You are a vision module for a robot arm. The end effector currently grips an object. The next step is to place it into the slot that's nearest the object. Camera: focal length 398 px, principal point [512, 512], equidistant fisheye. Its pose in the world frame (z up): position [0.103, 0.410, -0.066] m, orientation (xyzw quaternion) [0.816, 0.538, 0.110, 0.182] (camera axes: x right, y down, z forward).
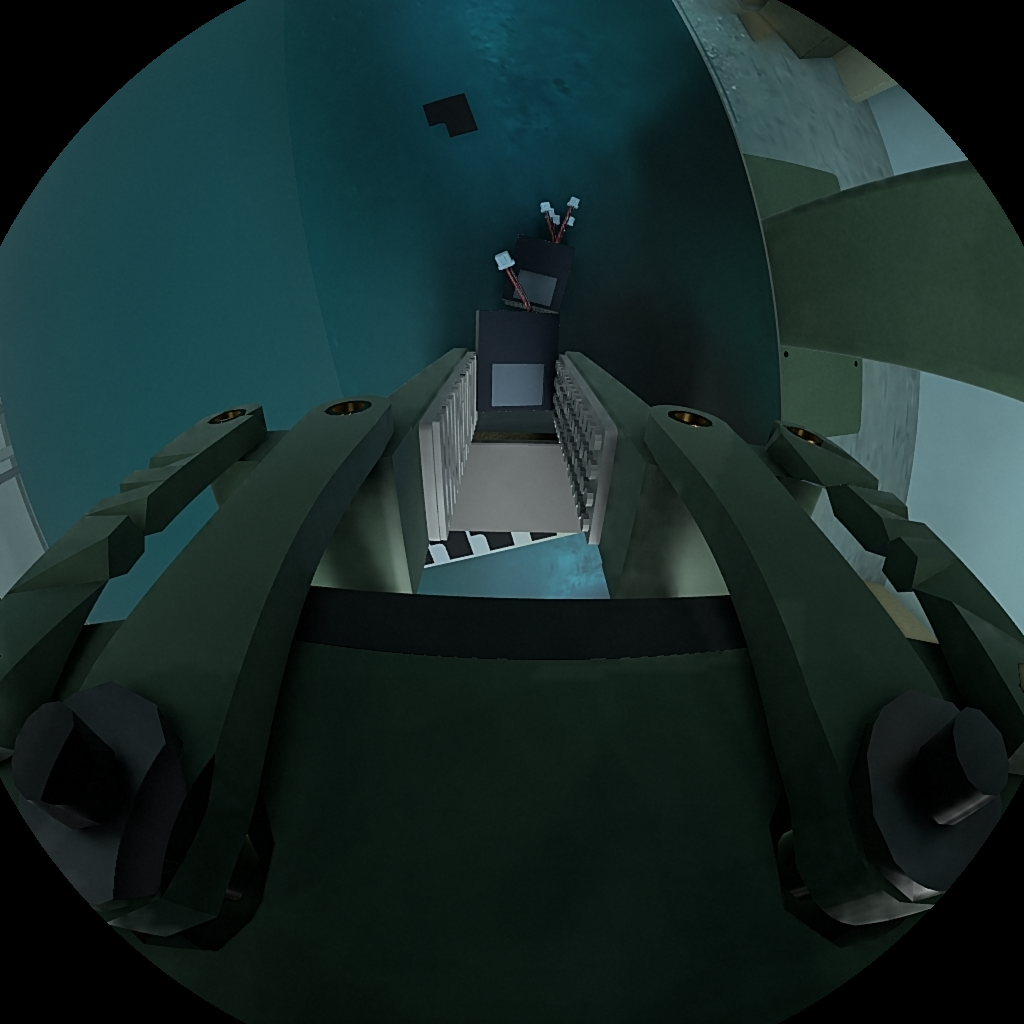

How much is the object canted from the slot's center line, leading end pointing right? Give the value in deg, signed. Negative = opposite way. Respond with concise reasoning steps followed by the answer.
Leading end at [515, 409]
30 mm back along its center line: [518, 312]
If it were straight, that would be at [516, 313]
The difference has a component of 1.7 px right
At about 3.39 px/mm, that's 1.7 / 3.39 = 0.5 mm
Its tail end leans asin(0.5 / 30) = 1° that way, so its leading end points left
Answer: -1
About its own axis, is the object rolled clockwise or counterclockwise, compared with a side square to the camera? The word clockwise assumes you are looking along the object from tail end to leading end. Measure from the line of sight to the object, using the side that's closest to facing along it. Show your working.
Across its leading end, its midline runs from [476, 411] to [552, 409]
Square to the camera, that would run from [475, 408] to [554, 411]
So it's rolled about 17° counterclockwise
Answer: counterclockwise
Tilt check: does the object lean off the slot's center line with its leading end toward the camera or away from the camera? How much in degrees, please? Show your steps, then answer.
If it were straight, the object would be seen about 80° from end-on
It's seen about 79° from end-on
Its tail end leans 80 - 79 = 1° toward the camera, so its leading end points away from the camera
Answer: away, 1°
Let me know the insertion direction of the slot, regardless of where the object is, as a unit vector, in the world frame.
[0.91, -0.41, 0.00]
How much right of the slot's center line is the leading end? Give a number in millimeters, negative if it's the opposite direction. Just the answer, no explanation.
-0.4
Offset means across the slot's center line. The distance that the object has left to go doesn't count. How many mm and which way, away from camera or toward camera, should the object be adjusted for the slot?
7.8 mm away from the camera.
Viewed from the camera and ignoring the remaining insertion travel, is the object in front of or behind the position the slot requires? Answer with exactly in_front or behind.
in_front
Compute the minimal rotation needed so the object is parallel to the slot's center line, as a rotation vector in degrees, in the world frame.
[-1, -1, 1]
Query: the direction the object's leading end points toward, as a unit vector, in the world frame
[0.90, -0.42, -0.03]
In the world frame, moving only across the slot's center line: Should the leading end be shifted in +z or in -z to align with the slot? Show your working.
Move right ≈ 0.4 mm, along [0.41, 0.91, 0.00]
Move away from the camera ≈ 7.8 mm, along [0.00, 0.00, -1.00]
z: 0.4 × 0.0 + 7.8 × -1.0 = -7.8 mm
Answer: -z
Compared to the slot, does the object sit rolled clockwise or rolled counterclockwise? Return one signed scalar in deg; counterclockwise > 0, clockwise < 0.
17
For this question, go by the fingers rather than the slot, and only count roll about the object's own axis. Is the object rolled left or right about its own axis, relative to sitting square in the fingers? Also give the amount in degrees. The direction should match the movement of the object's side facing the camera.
right, 17°
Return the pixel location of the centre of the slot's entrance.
[516, 436]
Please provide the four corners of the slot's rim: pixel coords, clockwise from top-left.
[472, 432], [559, 433], [562, 440], [469, 439]
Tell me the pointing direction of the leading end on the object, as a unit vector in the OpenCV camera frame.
[-0.03, 0.90, 0.44]
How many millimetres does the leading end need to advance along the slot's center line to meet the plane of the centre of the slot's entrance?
10.3 mm
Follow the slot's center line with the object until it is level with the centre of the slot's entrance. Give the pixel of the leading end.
[514, 441]
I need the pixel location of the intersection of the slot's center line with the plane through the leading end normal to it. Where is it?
[516, 405]
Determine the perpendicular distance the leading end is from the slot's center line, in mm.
7.8 mm
